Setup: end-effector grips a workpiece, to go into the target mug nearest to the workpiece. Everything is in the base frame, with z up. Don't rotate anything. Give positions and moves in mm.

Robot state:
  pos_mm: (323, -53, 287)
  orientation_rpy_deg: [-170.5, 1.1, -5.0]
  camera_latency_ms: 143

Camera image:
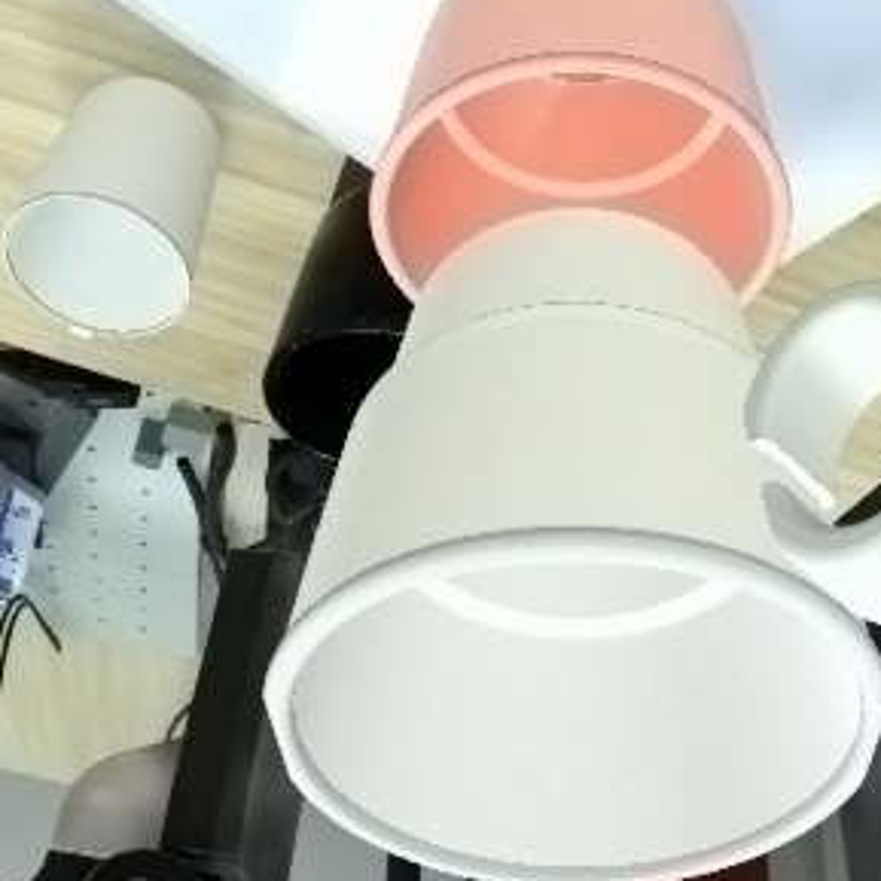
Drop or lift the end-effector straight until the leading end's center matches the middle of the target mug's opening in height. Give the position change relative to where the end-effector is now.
(0, 0, -18)
